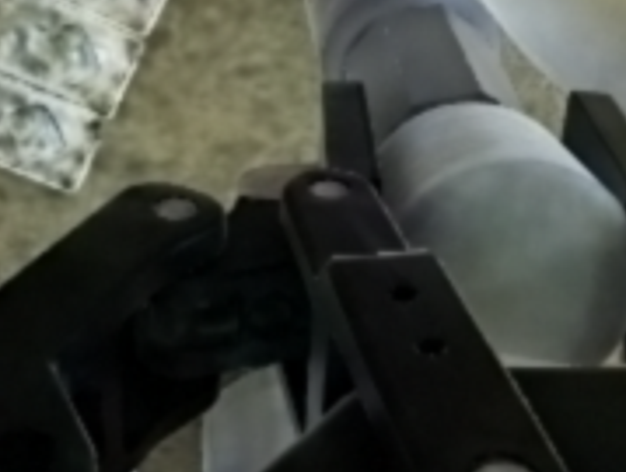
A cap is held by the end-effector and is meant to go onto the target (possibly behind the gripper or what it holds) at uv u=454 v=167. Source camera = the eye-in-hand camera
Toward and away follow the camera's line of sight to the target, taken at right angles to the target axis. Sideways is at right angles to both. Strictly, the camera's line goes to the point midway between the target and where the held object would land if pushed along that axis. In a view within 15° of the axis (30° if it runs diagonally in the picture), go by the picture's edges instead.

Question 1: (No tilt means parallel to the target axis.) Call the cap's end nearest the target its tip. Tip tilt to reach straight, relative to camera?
21° toward the camera.

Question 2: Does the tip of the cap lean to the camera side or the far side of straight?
It leans to the far side, by 21°.

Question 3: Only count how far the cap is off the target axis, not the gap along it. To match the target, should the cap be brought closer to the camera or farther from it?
Farther

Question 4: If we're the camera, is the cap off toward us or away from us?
toward us
